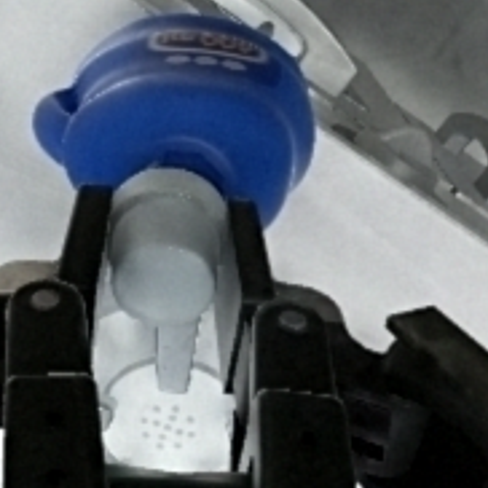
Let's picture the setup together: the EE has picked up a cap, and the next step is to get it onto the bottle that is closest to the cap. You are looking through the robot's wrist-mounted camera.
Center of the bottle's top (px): [179, 203]
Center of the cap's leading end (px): [167, 220]
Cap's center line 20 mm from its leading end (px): [163, 277]
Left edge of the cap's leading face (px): [107, 210]
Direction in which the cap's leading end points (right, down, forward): [0.02, -0.53, 0.85]
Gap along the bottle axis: 9 mm
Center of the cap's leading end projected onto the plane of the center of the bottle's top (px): [170, 204]
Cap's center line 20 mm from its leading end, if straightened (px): [158, 260]
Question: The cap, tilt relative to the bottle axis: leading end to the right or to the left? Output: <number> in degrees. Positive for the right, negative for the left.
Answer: -4
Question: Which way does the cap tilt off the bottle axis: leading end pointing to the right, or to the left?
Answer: Left
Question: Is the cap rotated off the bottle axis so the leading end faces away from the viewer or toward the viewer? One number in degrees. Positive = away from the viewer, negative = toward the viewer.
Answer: -9
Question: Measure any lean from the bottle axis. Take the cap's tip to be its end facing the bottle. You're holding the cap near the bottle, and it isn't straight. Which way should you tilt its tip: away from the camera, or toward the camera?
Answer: away
